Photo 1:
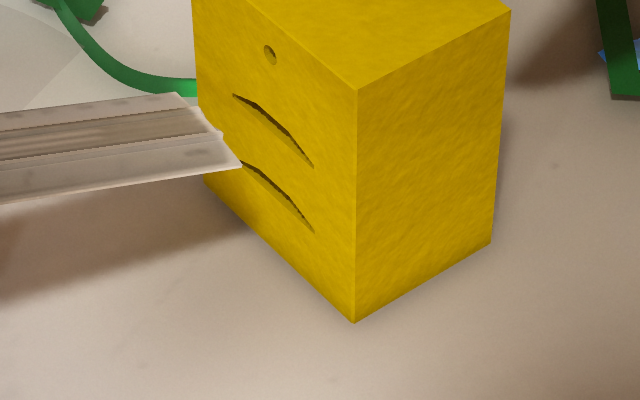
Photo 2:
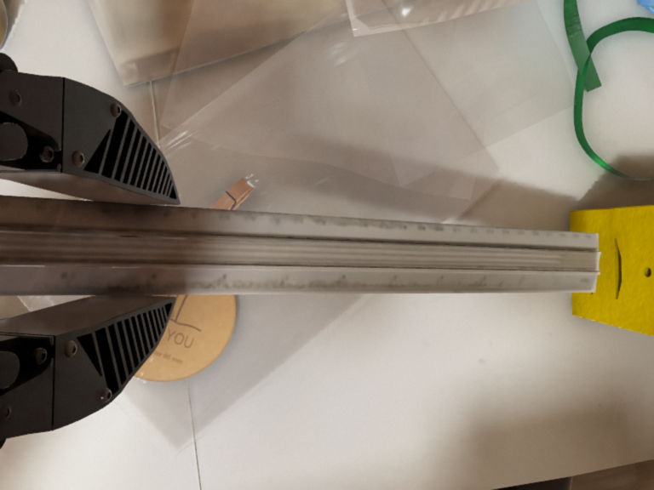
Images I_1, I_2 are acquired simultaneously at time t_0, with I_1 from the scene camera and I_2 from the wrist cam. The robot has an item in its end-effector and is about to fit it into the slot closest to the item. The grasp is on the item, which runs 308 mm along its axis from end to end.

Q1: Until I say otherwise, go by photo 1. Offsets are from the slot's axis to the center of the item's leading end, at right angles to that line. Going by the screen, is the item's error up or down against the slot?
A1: The error is up on the screen.
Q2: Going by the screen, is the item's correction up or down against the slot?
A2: The correction is down on the screen.
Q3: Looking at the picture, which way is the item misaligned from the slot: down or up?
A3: Up
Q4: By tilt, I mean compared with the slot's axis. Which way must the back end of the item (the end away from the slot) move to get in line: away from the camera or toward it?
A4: Away from the camera
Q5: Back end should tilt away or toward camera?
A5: away
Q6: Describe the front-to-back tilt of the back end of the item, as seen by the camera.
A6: Leaning toward the camera
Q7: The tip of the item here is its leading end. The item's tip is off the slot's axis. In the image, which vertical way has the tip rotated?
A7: Down
